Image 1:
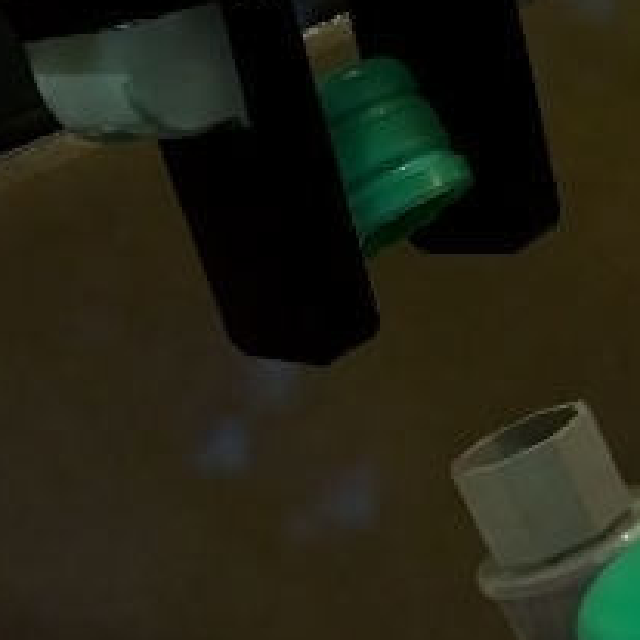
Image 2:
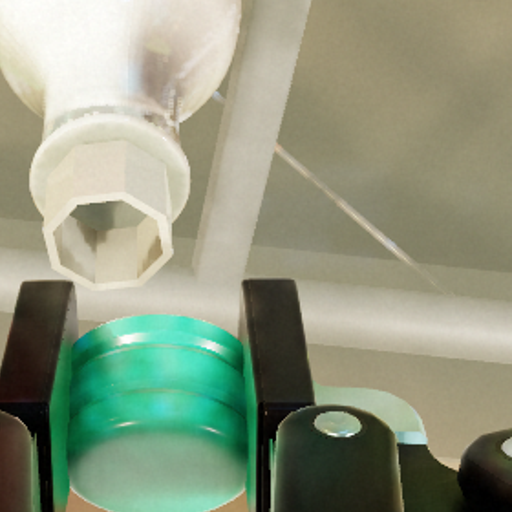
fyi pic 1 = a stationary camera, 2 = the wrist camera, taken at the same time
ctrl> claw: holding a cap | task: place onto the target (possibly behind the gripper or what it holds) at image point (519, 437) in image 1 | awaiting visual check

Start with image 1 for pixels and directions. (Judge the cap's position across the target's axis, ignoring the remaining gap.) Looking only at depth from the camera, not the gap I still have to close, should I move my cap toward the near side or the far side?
Toward the far side.
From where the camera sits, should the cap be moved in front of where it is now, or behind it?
behind
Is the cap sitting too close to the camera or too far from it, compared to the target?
Too close
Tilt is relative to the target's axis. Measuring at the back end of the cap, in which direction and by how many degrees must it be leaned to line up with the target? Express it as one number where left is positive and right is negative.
-5°
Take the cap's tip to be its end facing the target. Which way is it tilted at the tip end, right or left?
right
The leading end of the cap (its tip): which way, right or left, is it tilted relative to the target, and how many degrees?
Right, 5°
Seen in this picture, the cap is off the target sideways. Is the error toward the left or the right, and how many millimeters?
Toward the left, 4.2 mm
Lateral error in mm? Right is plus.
-4.2 mm
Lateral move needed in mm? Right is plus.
4.2 mm
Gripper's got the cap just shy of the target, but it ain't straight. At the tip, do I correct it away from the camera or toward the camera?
Away
